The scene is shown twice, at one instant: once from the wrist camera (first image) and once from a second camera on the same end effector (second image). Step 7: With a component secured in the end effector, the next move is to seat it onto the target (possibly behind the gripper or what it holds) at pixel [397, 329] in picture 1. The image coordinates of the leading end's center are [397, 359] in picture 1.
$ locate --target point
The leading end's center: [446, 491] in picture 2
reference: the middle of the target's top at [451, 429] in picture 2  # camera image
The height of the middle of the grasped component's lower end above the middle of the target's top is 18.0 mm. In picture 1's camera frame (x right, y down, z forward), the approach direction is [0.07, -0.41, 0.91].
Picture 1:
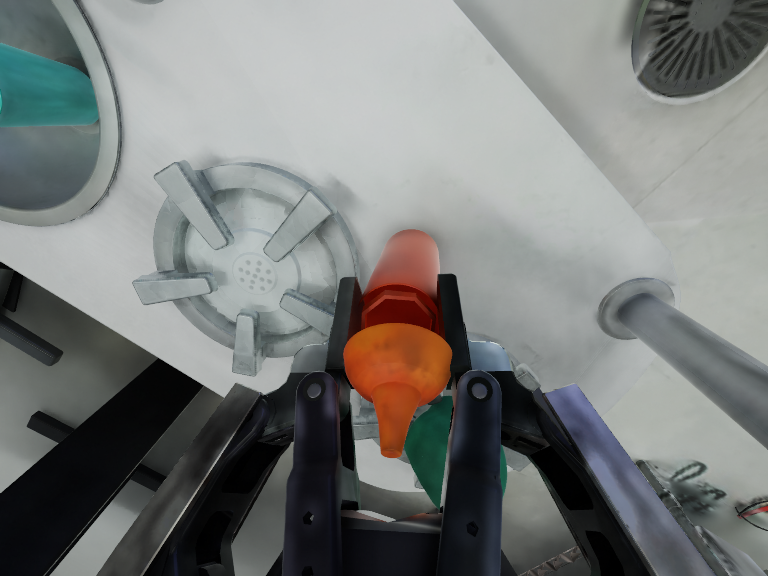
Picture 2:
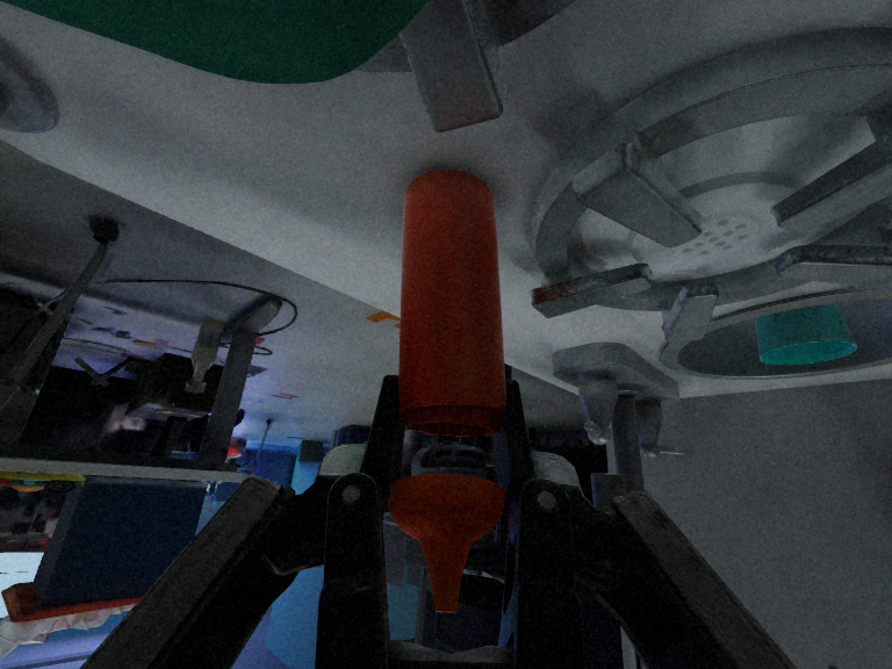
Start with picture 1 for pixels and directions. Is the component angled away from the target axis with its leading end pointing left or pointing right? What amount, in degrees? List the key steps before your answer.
Leading end at [397, 359]
20 mm back along its center line: [396, 419]
If it were straight, that would be at [395, 406]
The difference has a component of 1.9 px right
At about 3.72 px/mm, that's 1.9 / 3.72 = 0.5 mm
Its back end leans asin(0.5 / 20) = 1° that way, so its leading end points left
Final answer: Left, 1°
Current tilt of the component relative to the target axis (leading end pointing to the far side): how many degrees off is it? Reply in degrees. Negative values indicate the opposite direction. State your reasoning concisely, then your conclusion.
If it were straight, the component would be seen about 37° from end-on
It's seen about 53° from end-on
Its back end leans 53 - 37 = 16° to the far side, so its leading end points to the near side
Final answer: -16
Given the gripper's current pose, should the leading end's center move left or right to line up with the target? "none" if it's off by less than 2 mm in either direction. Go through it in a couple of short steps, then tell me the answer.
Leading end at [397, 359], target at [397, 329]
Gap along the axis ≈ 18.0 mm
Pushed straight on, it lands at [399, 329]
Its miss has a component of 1.6 px right
Scale that way ≈ 2.65 px/mm
Offset = 1.6 / 2.65 = 0.6 mm
Final answer: none
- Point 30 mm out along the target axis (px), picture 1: [394, 384]
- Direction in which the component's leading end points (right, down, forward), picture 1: [0.05, -0.64, 0.77]
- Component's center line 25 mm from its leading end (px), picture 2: [441, 592]
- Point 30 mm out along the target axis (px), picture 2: [445, 537]
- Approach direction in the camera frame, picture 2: [0.06, -0.93, 0.36]
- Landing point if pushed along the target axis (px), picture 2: [449, 429]
